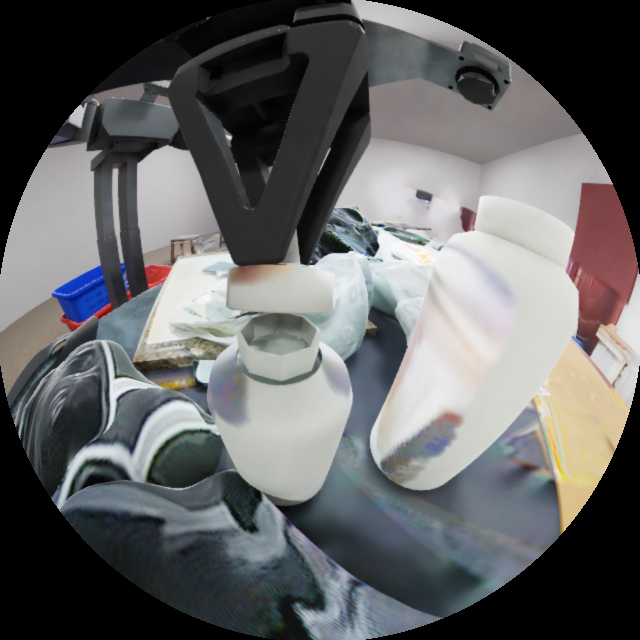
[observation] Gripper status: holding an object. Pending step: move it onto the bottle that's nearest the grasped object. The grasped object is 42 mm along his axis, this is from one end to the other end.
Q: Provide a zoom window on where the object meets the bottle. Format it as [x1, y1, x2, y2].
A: [210, 220, 360, 370]
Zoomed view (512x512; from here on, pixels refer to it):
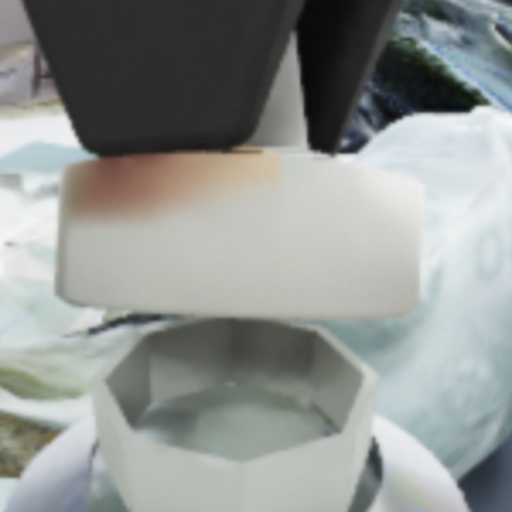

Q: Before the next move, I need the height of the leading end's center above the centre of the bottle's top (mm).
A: 8.7 mm

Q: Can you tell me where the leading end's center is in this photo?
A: (236, 306)

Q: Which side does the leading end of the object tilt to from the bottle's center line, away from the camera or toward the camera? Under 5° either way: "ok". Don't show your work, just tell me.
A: toward

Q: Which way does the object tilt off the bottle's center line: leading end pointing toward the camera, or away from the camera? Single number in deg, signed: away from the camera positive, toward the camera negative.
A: -25

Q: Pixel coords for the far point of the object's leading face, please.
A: (234, 299)

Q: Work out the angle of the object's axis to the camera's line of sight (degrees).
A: 87°

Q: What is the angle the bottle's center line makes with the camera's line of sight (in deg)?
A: 57°

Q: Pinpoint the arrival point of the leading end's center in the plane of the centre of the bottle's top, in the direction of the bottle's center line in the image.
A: (236, 378)

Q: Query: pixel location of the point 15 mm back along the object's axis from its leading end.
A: (243, 160)

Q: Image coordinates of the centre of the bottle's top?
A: (235, 377)
